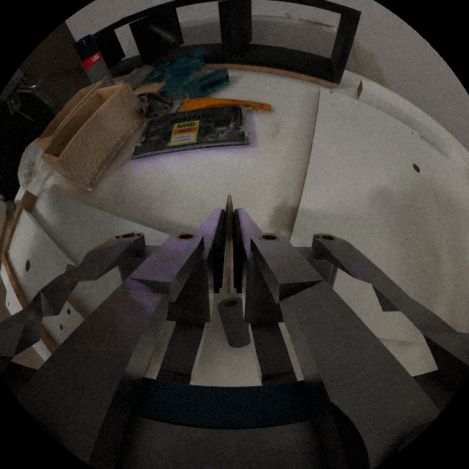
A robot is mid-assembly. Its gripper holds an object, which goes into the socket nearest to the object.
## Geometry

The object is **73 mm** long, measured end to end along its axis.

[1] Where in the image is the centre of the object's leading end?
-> (228, 291)
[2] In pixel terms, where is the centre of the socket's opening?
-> (230, 303)
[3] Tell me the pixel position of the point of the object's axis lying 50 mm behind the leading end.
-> (229, 226)
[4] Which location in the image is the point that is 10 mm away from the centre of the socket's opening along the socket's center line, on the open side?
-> (227, 292)
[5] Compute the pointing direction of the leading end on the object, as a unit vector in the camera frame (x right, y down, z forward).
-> [-0.01, 0.99, 0.11]
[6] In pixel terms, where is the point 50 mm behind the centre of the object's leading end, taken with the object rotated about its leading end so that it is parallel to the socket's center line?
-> (213, 228)
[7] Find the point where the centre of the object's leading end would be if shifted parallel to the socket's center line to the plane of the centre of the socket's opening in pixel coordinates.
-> (232, 303)
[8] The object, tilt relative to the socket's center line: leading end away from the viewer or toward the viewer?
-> Away
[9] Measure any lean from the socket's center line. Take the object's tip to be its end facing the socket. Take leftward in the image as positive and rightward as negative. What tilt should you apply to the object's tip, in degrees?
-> -12.8°
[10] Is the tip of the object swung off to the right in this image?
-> No.
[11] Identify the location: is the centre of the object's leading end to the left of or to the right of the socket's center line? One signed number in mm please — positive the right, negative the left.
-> 1.1
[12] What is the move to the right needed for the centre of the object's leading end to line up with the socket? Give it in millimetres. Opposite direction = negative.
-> -1.1
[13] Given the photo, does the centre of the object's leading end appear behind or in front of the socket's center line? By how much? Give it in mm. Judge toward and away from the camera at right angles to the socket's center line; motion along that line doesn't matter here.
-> In front, 0.9 mm
